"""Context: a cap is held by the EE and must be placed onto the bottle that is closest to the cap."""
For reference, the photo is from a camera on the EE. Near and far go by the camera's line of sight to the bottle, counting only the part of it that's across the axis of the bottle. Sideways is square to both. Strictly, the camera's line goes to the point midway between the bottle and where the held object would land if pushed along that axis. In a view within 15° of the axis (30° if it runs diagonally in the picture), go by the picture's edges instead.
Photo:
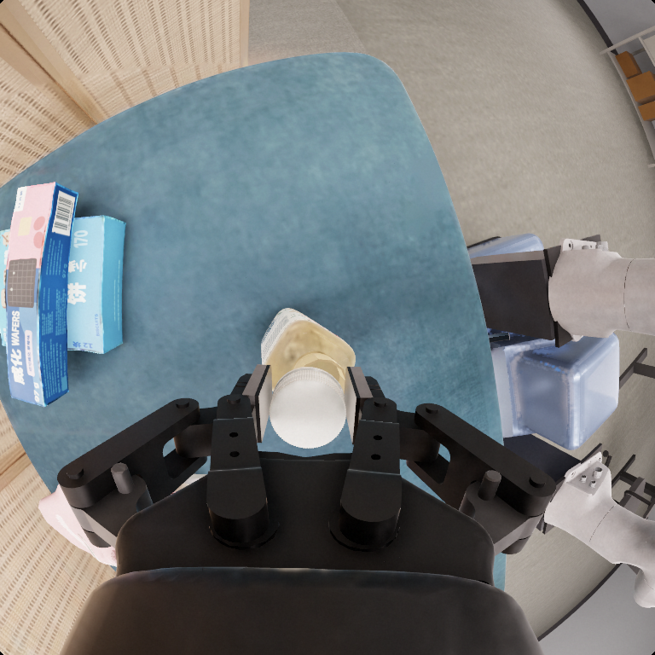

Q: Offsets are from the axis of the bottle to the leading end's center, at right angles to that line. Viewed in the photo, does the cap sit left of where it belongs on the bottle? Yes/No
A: Yes
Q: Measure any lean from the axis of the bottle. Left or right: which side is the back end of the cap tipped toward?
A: Left
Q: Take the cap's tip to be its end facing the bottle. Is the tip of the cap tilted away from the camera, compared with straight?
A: Yes
